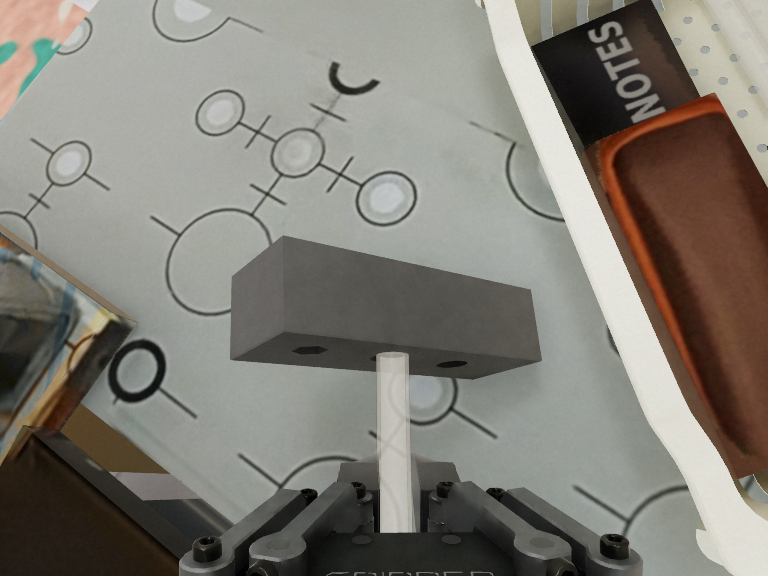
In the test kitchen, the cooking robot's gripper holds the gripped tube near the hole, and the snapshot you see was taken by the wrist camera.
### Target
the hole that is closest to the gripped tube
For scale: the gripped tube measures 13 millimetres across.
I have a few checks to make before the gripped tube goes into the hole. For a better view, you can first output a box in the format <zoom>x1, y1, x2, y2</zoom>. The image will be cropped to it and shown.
<zoom>320, 280, 500, 460</zoom>
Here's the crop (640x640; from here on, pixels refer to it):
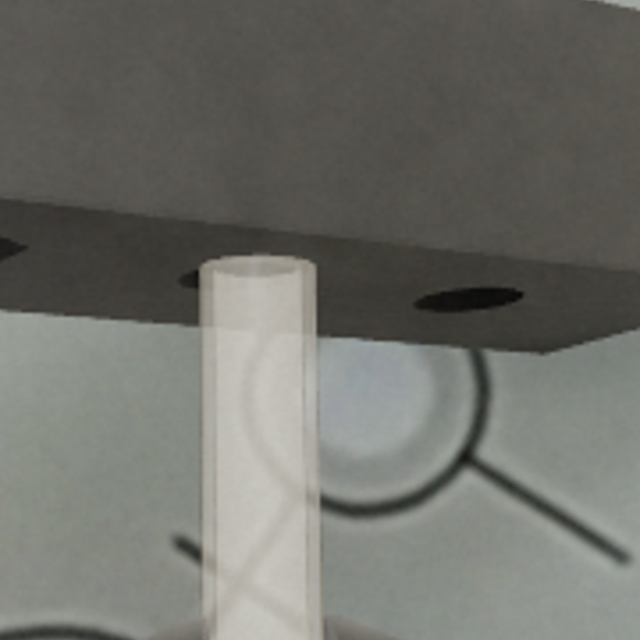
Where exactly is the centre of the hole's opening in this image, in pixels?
(237, 277)
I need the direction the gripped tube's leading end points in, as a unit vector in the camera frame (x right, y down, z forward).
[-0.01, -0.95, 0.32]
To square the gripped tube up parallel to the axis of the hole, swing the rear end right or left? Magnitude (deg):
3 degrees right
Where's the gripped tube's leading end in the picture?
(257, 267)
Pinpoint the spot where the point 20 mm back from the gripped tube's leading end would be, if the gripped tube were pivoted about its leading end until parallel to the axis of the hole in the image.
(270, 447)
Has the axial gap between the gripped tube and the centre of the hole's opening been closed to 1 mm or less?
Yes
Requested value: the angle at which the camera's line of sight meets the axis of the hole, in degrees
77
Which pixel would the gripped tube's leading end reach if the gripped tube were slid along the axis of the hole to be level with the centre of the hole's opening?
(257, 263)
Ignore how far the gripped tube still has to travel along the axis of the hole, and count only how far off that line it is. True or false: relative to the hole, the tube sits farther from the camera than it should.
False
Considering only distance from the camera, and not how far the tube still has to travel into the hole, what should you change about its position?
Move it farther from the camera
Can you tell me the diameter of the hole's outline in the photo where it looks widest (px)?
120
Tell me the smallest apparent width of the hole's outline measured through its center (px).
27
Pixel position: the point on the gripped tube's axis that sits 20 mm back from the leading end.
(259, 448)
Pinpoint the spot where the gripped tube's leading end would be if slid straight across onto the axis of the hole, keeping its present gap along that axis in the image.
(238, 281)
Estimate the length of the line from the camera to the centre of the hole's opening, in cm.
24.4 cm
